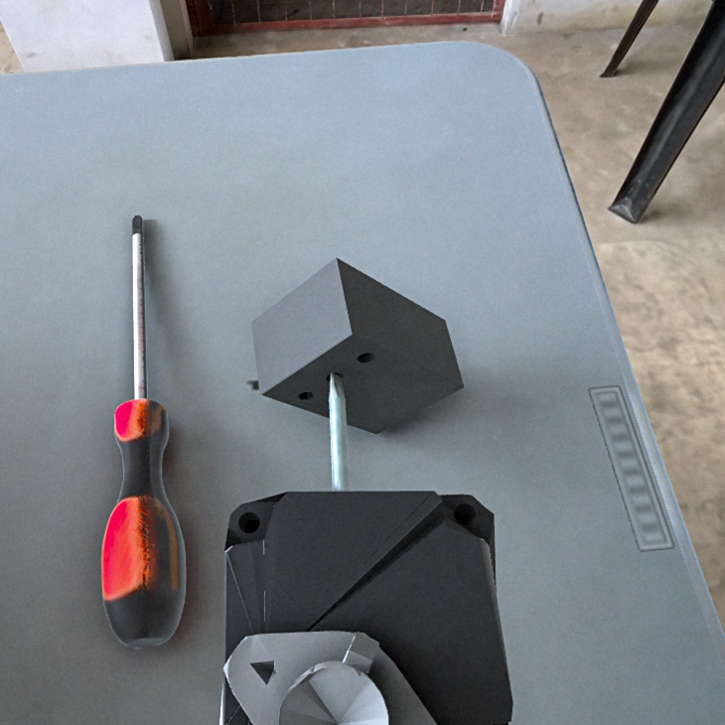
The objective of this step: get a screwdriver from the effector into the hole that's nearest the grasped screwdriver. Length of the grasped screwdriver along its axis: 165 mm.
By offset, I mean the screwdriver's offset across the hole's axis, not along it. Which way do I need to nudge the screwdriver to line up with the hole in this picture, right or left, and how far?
Left, 0.6 mm

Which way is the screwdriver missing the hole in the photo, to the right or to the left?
It's missing it to the right.

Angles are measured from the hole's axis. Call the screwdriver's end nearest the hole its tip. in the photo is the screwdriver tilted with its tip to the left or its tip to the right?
right

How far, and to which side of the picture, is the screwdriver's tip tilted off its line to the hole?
6° to the right

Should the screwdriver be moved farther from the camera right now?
Yes

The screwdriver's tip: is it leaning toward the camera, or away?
away
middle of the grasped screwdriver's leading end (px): [336, 375]
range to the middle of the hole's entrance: 26.6 cm
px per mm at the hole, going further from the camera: 1.3
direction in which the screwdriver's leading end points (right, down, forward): [-0.03, -0.78, 0.62]
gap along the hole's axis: 2.2 mm
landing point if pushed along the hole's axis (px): [335, 370]
